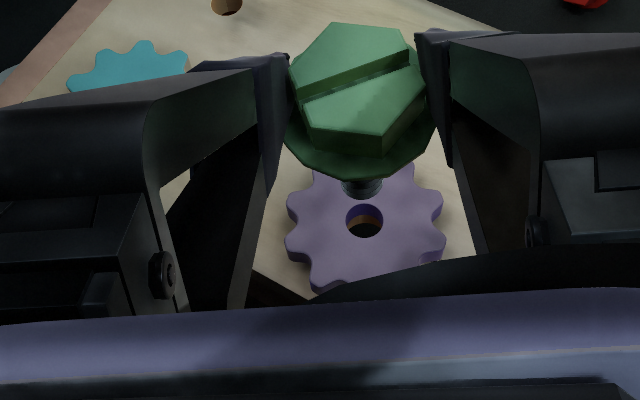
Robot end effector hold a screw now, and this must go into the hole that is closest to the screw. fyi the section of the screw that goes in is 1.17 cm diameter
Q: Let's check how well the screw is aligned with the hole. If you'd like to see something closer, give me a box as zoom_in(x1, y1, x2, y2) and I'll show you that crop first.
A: zoom_in(200, 30, 460, 290)
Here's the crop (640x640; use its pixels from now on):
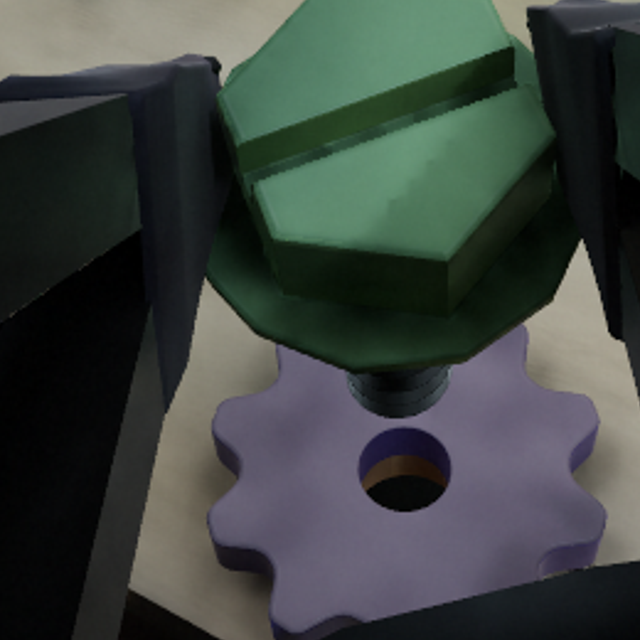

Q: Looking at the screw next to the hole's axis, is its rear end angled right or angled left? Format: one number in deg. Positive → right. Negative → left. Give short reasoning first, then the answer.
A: Bottom at (394, 373)
50 mm back along its center line: (380, 160)
If it were straight, that would be at (391, 105)
The difference has a component of 11.1 px left
At about 11.82 px/mm, that's 11.1 / 11.82 = 0.9 mm
Its rear end leans asin(0.9 / 50) = 1° that way, so its bottom points right
Answer: -1

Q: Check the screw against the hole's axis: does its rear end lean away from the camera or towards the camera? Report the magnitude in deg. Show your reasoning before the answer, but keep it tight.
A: Bottom at (394, 373)
50 mm back along its center line: (380, 160)
If it were straight, that would be at (391, 105)
The difference has a component of 53.1 px towards the camera
At about 9.79 px/mm, that's 53.1 / 9.79 = 5.4 mm
Its rear end leans asin(5.4 / 50) = 6° that way, so its bottom points away from the camera
Answer: Towards, 6°

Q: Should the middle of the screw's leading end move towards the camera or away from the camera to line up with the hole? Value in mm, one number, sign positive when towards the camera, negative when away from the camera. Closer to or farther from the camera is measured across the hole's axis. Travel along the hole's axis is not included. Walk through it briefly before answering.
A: Bottom at (394, 373), hole at (404, 468)
Gap along the axis ≈ 34.8 mm
Pushed straight in, it lands at (396, 497)
Its miss has a component of 29.0 px towards the camera
Scale that way ≈ 7.09 px/mm
Offset = 29.0 / 7.09 = 4.1 mm
Answer: -4.1

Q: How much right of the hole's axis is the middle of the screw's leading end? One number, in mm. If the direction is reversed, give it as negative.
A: -1.1

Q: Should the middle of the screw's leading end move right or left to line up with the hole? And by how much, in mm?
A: Right, 1.1 mm
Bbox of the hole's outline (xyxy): [358, 427, 450, 511]
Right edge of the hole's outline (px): (451, 468)
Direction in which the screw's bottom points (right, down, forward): [0.08, 0.33, 0.94]
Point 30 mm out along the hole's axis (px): (404, 361)
